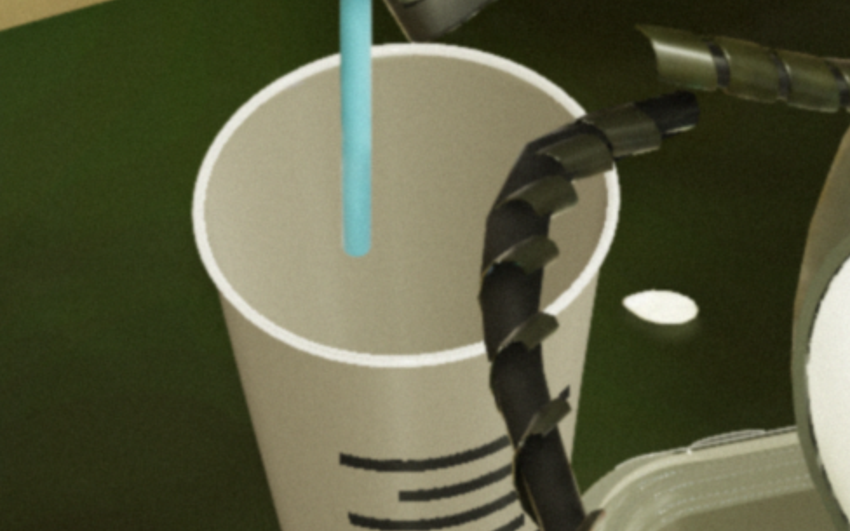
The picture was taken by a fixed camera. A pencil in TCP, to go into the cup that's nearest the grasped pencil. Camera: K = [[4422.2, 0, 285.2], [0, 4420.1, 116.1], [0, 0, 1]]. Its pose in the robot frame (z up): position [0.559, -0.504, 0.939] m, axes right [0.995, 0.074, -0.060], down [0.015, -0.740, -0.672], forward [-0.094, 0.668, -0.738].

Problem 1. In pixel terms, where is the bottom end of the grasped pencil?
(356, 247)
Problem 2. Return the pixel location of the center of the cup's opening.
(405, 197)
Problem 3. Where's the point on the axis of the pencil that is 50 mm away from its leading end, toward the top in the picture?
(355, 101)
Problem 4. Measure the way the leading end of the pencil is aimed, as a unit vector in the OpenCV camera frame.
[0.01, 0.66, 0.75]
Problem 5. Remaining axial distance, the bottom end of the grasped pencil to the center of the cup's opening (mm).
2.4 mm
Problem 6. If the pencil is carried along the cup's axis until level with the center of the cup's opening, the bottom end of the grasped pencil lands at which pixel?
(357, 254)
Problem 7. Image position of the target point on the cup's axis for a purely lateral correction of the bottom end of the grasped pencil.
(404, 190)
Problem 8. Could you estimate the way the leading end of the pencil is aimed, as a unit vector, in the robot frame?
[-0.05, 0.01, -1.00]
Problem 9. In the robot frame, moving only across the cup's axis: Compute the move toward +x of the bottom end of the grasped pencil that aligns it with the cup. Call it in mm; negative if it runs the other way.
+10.0
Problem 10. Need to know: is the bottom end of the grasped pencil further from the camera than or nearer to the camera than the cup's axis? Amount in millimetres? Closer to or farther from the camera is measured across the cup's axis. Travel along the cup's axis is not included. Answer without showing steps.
Nearer, 16.3 mm
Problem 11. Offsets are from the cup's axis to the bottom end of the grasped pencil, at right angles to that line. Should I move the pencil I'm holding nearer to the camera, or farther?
I should move it farther.
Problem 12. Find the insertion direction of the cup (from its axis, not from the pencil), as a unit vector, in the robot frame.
[0.00, 0.00, -1.00]
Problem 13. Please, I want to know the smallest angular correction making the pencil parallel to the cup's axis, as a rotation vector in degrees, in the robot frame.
[-1, -3, 0]
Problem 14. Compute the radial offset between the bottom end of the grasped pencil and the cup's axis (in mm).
20.2 mm
